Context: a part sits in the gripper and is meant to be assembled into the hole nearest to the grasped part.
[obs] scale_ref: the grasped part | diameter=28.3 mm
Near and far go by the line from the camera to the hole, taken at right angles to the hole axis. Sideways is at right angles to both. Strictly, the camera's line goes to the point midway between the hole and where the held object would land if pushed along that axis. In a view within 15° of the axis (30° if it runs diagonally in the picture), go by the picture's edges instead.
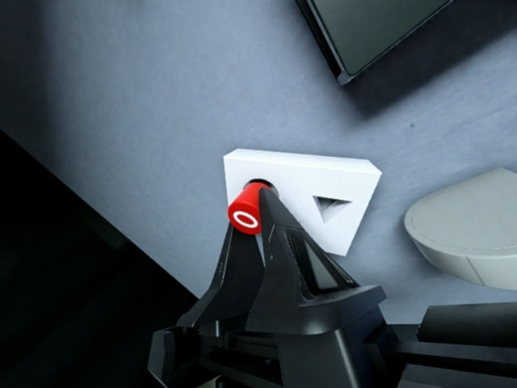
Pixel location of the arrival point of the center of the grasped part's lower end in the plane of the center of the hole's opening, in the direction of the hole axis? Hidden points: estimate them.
[260, 195]
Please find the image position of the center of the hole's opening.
[260, 196]
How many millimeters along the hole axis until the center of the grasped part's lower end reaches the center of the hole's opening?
3.0 mm
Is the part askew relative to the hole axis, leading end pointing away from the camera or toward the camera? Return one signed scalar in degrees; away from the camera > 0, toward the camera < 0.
-4
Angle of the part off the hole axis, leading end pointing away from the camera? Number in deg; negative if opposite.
-4
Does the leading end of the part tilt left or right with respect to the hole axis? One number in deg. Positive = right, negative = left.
2
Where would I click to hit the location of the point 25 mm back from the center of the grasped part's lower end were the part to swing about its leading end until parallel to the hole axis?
[249, 215]
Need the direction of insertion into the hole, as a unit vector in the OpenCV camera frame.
[0.29, -0.47, 0.83]
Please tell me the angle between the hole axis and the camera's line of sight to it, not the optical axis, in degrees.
34 degrees
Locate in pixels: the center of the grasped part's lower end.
[259, 197]
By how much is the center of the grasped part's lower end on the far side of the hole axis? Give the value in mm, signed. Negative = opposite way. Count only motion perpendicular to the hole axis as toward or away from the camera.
-0.4
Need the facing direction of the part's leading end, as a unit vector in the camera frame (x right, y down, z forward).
[0.35, -0.50, 0.79]
